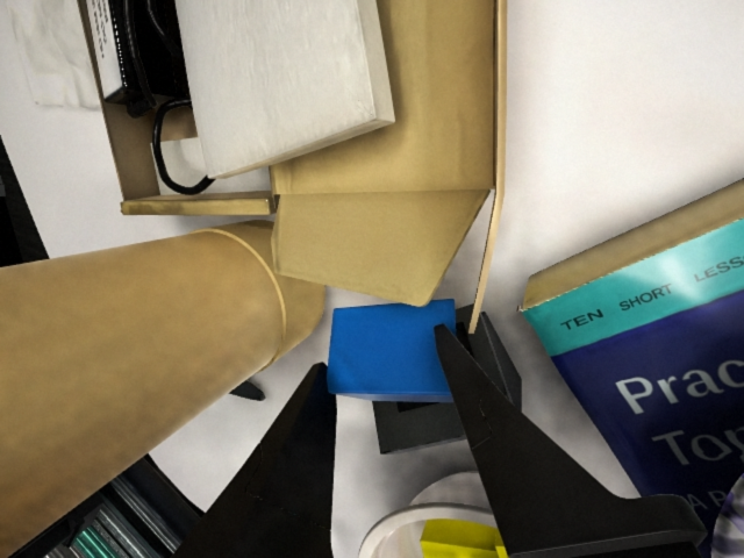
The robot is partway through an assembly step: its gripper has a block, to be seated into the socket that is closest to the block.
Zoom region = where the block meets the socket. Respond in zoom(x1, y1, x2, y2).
zoom(370, 300, 570, 500)
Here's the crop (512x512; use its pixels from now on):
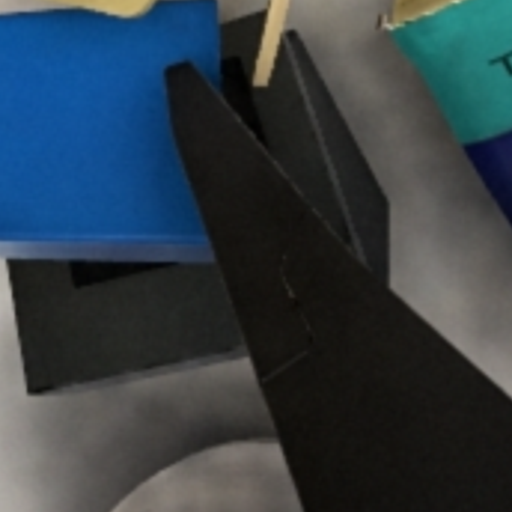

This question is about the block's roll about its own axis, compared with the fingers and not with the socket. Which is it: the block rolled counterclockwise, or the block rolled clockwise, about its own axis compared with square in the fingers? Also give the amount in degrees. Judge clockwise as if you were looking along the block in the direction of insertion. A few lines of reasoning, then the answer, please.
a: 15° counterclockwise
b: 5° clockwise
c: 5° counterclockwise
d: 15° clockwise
Across its leading end, its midline runs from (104, 261) to (106, 62)
Square in the fingers, that would run from (130, 257) to (82, 66)
So it's rolled about 15° clockwise
=> d

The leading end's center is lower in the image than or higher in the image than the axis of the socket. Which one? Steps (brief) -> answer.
Leading end at (105, 157), socket at (157, 170)
Gap along the axis ≈ 24.3 mm
Pushed straight in, it lands at (146, 183)
Its miss has a component of 12.4 px down in the image
Scale that way ≈ 5.32 px/mm
Offset = 12.4 / 5.32 = 2.3 mm
=> lower

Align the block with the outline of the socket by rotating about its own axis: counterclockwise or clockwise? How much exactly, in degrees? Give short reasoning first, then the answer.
Across its leading end, its midline runs from (104, 261) to (106, 62)
Matched to the socket, that would run from (128, 258) to (84, 66)
So it's rolled about 14° clockwise
=> 14° counterclockwise

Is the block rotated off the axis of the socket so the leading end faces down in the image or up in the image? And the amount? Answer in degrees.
1° up
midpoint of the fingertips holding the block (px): (33, 122)
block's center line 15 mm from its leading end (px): (77, 138)
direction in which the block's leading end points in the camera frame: [0.38, 0.39, 0.84]
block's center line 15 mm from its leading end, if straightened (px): (74, 137)
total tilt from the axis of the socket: 2°
